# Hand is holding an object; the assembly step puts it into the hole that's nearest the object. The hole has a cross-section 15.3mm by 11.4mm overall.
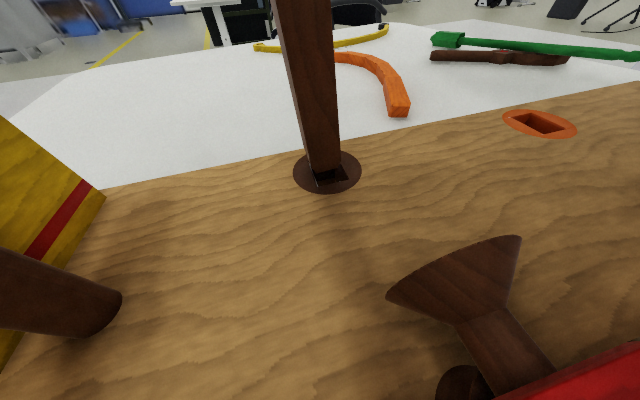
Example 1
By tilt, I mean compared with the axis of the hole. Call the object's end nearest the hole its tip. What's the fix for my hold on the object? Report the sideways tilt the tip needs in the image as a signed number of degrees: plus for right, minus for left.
-4°
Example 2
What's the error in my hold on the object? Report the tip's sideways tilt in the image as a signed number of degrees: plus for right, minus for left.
4°
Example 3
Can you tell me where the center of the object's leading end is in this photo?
(322, 161)
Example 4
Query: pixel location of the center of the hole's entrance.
(326, 169)
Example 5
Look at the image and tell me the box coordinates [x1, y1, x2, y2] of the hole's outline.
[308, 155, 347, 185]
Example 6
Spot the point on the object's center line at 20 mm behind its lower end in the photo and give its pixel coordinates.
(314, 111)
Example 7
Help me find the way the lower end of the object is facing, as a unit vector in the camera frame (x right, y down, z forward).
[0.13, 0.65, 0.75]
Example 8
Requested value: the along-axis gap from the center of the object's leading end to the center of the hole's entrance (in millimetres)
4.0
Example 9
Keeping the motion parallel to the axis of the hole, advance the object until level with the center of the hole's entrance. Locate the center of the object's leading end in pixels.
(323, 169)
